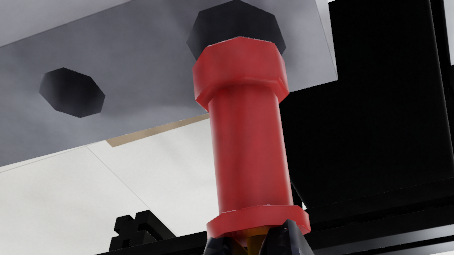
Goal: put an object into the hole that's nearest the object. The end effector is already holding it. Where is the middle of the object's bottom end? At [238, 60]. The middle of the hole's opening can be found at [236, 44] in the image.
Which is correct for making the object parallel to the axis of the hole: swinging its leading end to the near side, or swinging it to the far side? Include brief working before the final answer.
If it were straight, the object would be seen about 38° from end-on
It's seen about 58° from end-on
Its rear end leans 58 - 38 = 20° to the far side, so its leading end points to the near side
So: far side
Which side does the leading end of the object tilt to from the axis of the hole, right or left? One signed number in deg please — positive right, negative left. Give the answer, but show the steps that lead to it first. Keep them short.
Leading end at [238, 60]
30 mm back along its center line: [254, 189]
If it were straight, that would be at [230, 163]
The difference has a component of 26.4 px right
At about 5.17 px/mm, that's 26.4 / 5.17 = 5.1 mm
Its rear end leans asin(5.1 / 30) = 10° that way, so its leading end points left
So: -10
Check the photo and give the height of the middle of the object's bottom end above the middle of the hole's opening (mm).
6.5
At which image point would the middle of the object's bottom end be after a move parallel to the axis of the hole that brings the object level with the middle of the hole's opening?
[239, 43]
